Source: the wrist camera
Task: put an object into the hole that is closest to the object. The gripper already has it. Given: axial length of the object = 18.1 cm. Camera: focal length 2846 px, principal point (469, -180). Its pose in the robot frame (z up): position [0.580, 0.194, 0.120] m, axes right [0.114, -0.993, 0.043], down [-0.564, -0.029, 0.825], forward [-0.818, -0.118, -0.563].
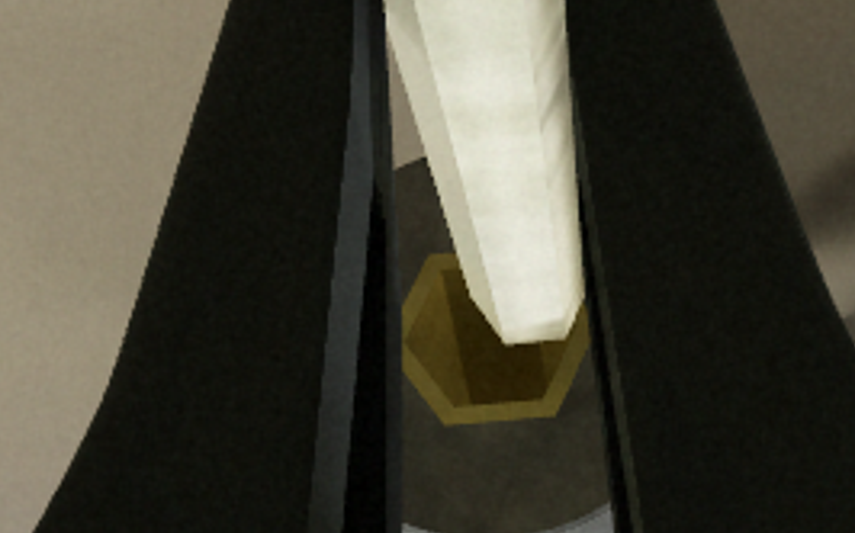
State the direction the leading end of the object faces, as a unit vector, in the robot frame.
[-0.95, -0.17, -0.27]
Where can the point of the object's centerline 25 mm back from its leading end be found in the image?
(520, 231)
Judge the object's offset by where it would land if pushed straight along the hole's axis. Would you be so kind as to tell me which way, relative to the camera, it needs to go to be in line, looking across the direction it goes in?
Toward the camera
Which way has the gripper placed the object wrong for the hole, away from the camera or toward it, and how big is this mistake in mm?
Away from the camera, 2.1 mm.
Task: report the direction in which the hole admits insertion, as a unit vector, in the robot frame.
[-0.98, -0.20, 0.00]
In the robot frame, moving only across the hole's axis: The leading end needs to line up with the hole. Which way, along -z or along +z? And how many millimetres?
2.5 mm +z
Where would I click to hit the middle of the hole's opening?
(490, 333)
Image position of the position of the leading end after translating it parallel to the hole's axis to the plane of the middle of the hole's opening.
(532, 301)
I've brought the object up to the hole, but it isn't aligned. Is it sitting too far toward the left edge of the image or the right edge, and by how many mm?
The right edge, 3.7 mm
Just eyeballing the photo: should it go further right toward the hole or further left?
It should go further left.
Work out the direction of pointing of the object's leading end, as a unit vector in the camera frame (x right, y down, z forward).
[0.05, 0.32, 0.95]
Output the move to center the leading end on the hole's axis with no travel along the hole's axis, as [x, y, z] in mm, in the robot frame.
[-0.7, 3.4, 2.5]
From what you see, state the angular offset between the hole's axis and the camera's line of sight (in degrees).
24.2
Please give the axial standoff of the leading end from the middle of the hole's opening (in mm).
2.4
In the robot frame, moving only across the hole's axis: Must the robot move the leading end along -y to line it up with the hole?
no
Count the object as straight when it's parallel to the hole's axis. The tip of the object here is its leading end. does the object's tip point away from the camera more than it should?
yes
